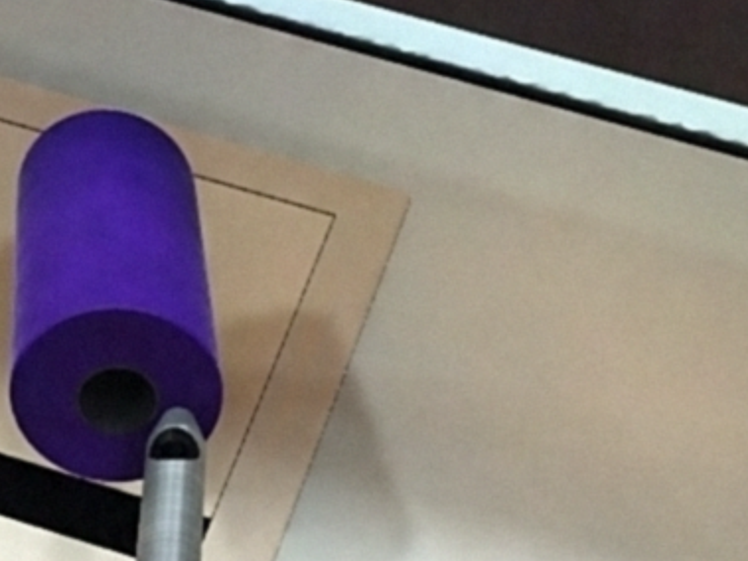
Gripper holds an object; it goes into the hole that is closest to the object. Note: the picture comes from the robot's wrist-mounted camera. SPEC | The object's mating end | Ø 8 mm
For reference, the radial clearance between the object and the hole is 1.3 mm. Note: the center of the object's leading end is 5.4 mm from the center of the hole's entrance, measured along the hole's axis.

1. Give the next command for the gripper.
Swing the object's back end 6 degrees to the right, pivoting on its leading end. Move the object 8.1 mm to the left. Then push it straight in.
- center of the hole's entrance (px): (117, 400)
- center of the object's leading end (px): (178, 419)
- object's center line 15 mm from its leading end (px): (173, 492)
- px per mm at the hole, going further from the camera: 6.0
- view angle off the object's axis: 38 degrees
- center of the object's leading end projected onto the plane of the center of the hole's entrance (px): (176, 395)
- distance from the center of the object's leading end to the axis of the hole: 8.1 mm
